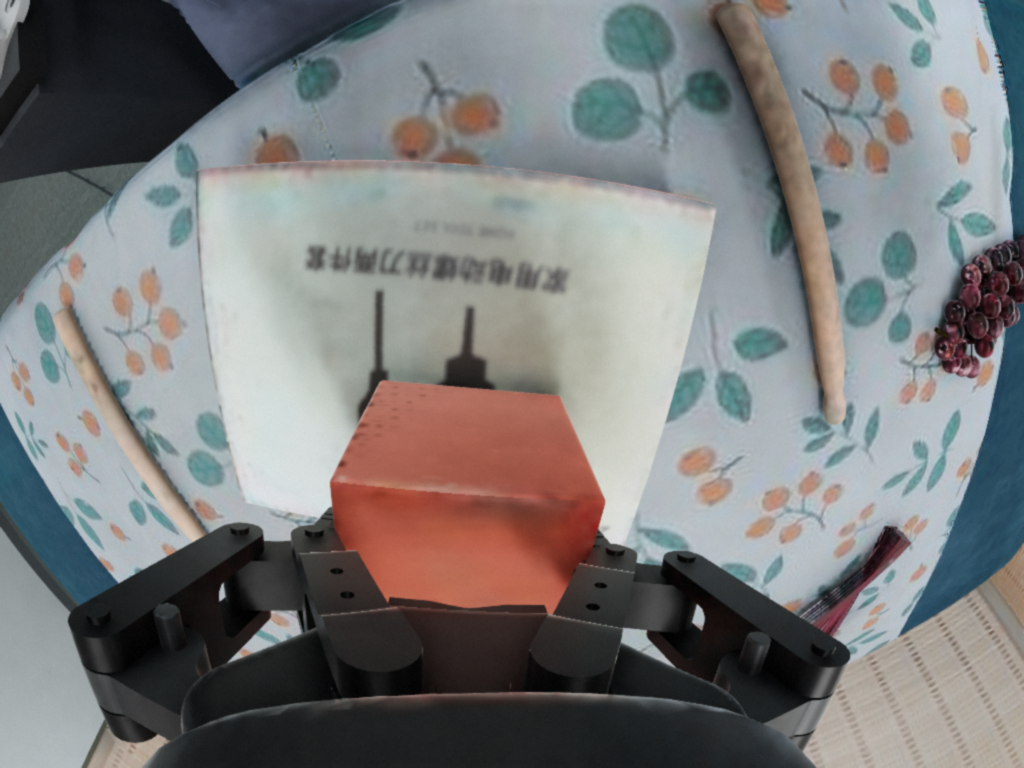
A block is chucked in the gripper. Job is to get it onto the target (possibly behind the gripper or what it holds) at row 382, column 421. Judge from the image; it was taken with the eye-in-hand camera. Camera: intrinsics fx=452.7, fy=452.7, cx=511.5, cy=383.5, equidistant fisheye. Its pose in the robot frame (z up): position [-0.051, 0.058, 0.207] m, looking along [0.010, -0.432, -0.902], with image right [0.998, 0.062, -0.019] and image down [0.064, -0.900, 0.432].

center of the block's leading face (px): (463, 465)
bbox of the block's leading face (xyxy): [379, 378, 561, 534]
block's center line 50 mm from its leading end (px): (461, 549)
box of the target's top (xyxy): [194, 169, 719, 552]
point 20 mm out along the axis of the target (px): (409, 407)
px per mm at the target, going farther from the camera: 2.3
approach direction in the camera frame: [0.02, -0.43, 0.90]
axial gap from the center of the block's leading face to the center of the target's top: 9 mm
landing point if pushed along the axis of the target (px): (466, 453)
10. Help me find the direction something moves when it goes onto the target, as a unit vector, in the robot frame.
[0.00, 0.00, -1.00]
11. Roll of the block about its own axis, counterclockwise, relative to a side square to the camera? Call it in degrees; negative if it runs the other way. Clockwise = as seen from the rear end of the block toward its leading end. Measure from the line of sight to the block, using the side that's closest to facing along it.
-3
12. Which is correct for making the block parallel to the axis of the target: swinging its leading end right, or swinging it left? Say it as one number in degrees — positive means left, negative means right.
-4
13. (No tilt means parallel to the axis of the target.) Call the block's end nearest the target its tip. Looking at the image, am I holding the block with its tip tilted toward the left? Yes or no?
Yes
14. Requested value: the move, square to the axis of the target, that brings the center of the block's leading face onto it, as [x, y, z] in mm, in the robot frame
[-18.1, 31.2, 0.0]
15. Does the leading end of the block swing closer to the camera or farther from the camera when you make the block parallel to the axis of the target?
closer
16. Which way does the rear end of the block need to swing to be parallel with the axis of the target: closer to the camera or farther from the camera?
farther
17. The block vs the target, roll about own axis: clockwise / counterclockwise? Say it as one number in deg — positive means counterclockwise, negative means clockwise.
-1
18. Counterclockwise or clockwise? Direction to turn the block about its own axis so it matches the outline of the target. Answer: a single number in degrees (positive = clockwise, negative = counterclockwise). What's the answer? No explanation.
-1
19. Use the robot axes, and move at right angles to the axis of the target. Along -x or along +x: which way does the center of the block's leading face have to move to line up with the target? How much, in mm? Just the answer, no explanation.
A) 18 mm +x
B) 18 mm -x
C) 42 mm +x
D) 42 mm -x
B
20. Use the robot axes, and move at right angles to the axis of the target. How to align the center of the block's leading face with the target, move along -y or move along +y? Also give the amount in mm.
+y, 31 mm
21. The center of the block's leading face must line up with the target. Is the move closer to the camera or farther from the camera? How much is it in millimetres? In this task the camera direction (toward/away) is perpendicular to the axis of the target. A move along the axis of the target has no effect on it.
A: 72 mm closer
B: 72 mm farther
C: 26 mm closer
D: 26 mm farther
C
